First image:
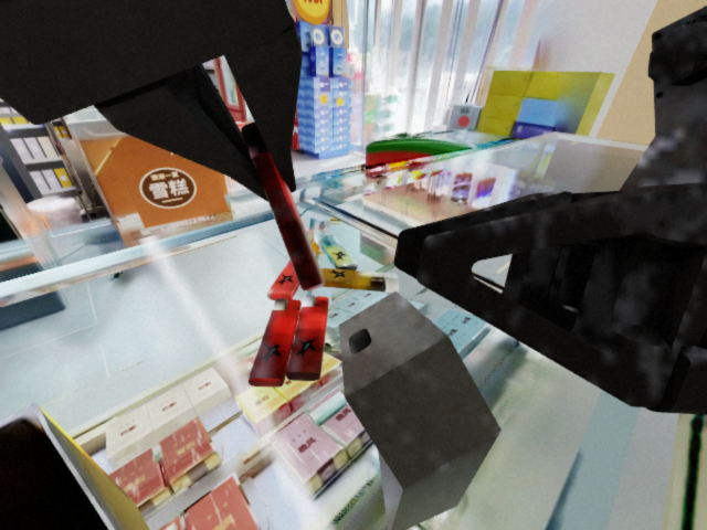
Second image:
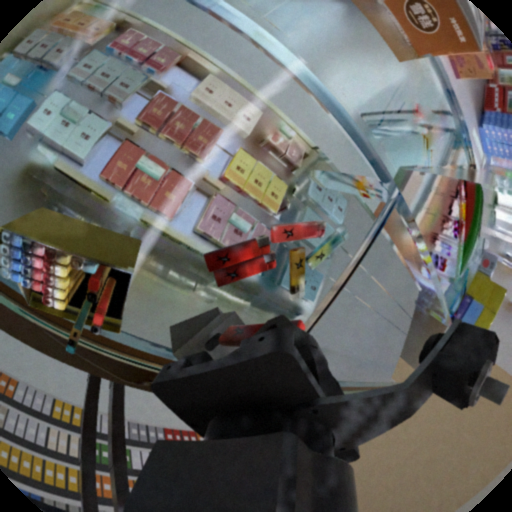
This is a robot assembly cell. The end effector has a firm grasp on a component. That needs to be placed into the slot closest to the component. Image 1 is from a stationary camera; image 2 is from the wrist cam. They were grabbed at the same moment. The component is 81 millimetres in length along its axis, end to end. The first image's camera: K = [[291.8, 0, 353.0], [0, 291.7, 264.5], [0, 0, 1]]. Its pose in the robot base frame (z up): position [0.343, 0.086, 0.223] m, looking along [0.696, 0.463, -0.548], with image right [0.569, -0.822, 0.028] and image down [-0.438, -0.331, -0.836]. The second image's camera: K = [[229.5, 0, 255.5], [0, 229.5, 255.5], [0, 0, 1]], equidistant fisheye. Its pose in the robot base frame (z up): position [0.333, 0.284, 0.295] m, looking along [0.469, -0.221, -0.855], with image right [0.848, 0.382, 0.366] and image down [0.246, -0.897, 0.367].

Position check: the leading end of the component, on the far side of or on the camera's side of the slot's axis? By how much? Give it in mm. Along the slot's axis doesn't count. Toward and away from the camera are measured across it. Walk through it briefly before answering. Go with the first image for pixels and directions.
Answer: The first image: leading end at (315, 288), slot at (359, 340)
The second image: leading end at (226, 335), slot at (214, 342)
Let g be the gap along the axis, d the offset away from the first image's camera, and s the offset to the right in the first image
s ≈ -4.9 mm
In the first image it looks 31.1 mm out along the axis: 0.94 g + 0.34 d + 0.01 s = 31.1
In the second image it looks -7.2 mm across the axis (down is positive): -0.8 d + 0.59 s = -7.2
Solving: g = 31.2 mm, d = 5.4 mm
=> 5.4 mm to the far side

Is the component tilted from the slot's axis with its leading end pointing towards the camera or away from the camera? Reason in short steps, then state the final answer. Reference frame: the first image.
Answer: If it were straight, the component would be seen about 83° from end-on
It's seen about 93° from end-on
Its back end leans 93 - 83 = 10° away from the camera, so its leading end points towards the camera
=> Towards

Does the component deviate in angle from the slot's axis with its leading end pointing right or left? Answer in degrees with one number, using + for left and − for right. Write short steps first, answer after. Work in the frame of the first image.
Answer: Leading end at (315, 288)
50 mm back along its center line: (278, 192)
If it were straight, that would be at (257, 194)
The difference has a component of 19.6 px right
At about 2.16 px/mm, that's 19.6 / 2.16 = 9.1 mm
Its back end leans asin(9.1 / 50) = 10° that way, so its leading end points left
=> 10
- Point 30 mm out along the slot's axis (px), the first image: (326, 286)
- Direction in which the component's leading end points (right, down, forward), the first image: [0.37, 0.93, -0.08]
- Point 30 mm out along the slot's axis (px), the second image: (225, 343)
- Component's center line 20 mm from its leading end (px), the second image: (240, 335)
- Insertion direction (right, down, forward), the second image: [-0.53, 0.29, 0.80]
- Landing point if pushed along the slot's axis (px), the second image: (214, 335)
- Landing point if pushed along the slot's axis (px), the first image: (348, 342)
